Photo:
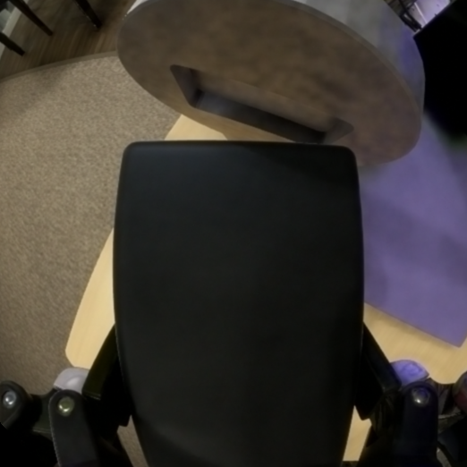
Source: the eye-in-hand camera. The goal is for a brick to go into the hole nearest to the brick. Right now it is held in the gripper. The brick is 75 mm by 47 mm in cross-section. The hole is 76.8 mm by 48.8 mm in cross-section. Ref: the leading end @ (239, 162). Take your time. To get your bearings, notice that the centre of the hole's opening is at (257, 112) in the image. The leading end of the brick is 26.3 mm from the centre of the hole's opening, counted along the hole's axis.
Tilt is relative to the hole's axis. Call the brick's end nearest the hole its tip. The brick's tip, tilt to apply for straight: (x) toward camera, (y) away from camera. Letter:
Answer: x
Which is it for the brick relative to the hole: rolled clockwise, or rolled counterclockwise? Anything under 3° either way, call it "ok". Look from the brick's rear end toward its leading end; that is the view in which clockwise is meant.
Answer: ok
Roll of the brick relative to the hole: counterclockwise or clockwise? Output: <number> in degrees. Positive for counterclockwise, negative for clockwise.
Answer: 1
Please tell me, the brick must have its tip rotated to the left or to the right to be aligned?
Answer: To the right.
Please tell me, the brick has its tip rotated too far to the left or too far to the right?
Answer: Too far to the left.
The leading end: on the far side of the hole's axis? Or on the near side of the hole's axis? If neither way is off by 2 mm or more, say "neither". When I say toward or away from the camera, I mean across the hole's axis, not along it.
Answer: near side
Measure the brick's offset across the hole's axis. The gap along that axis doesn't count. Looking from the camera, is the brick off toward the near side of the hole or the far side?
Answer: Near side
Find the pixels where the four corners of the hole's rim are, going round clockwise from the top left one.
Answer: (166, 62), (359, 127), (318, 151), (190, 106)
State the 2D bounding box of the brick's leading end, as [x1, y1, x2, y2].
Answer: [125, 138, 353, 180]
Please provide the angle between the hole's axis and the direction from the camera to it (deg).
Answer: 70
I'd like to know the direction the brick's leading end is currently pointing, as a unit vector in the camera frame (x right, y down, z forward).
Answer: [-0.01, -0.97, 0.23]
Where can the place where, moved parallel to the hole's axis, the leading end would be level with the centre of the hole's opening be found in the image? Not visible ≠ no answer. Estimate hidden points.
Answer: (261, 101)
